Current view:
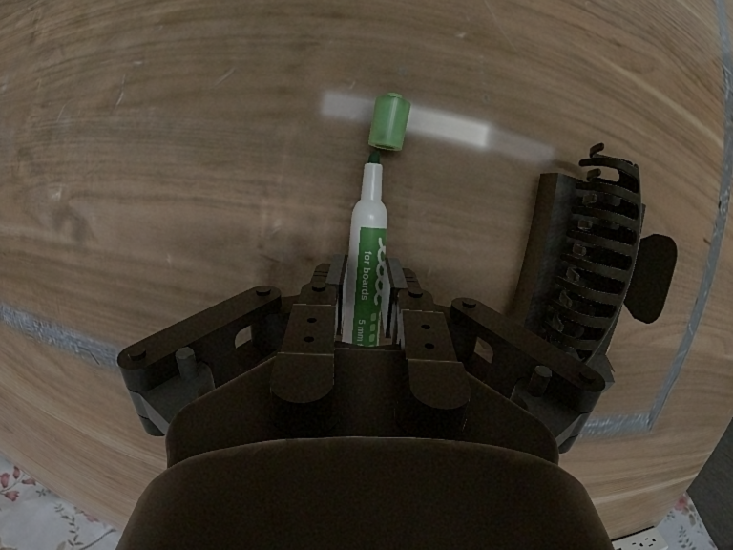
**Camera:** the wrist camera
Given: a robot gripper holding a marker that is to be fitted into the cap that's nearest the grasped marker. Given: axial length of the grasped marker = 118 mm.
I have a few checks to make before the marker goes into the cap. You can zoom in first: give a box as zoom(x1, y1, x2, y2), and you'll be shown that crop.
zoom(330, 130, 430, 230)
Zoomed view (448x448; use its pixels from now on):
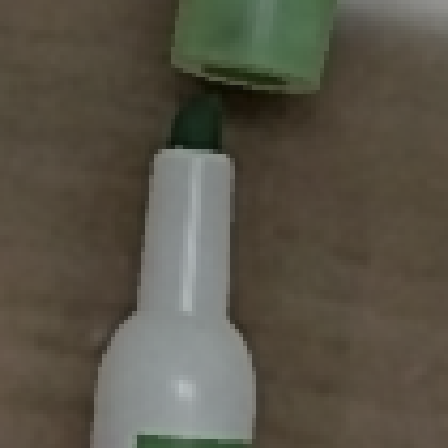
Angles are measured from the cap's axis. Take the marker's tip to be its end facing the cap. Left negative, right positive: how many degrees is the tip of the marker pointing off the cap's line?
-6°
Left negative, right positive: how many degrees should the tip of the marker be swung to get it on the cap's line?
6°
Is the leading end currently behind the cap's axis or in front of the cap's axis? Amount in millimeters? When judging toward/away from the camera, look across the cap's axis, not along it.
Can't tell exactly from this view: somewhere between 16.0 mm in front and 2.0 mm in front. A closer look or another angle would help.
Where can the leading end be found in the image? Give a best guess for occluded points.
(206, 91)
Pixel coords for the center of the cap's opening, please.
(244, 76)
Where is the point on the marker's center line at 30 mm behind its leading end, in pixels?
(184, 384)
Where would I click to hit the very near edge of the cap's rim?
(245, 69)
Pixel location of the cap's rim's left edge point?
(198, 67)
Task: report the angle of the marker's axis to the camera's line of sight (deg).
79°
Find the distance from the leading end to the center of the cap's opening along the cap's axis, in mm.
3.2 mm
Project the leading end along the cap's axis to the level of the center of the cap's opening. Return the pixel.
(212, 61)
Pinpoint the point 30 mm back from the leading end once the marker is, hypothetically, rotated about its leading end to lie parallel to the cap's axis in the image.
(153, 380)
